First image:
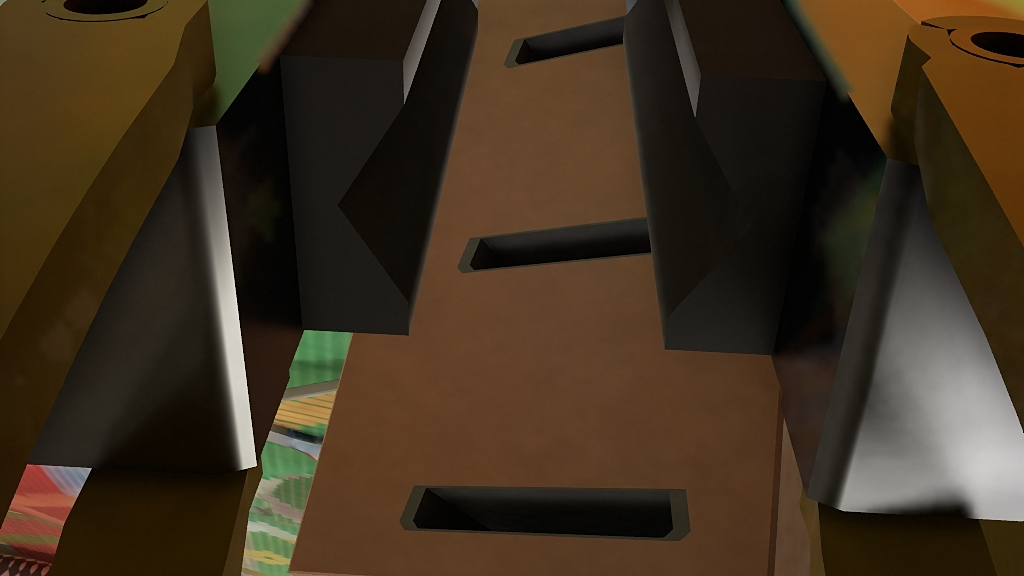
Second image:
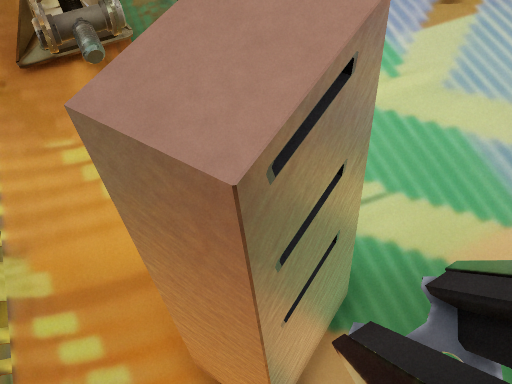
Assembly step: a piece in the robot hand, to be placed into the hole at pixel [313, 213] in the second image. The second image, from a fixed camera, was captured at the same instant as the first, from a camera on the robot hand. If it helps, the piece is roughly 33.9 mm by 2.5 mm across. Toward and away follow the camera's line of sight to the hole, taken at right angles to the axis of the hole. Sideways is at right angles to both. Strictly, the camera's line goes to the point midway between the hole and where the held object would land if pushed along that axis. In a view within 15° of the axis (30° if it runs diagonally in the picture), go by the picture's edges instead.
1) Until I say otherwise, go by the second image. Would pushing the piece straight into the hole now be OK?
Not yet. Tilt the piece's rear end 29 degrees toward the top of the picture, pivoting on its leading end. Roll it 10 degrees clockwise, as seen from its rear end. Shift the piece 12.5 mm toward the top of the picture and 12.2 mm toward the viewer. Then push it straight in.
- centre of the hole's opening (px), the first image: (581, 242)
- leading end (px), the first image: (551, 21)
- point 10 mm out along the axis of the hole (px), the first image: (551, 205)
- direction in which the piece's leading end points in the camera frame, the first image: [-0.01, 0.64, 0.76]
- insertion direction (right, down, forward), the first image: [0.46, 0.48, 0.75]
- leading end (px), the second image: (388, 299)
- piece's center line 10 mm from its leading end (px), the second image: (410, 330)
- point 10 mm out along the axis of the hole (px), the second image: (345, 228)
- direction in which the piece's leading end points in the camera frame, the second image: [-0.52, -0.78, 0.34]
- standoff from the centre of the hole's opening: 27.2 mm
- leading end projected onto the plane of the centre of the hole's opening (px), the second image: (304, 256)
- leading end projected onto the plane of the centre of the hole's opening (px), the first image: (630, 143)
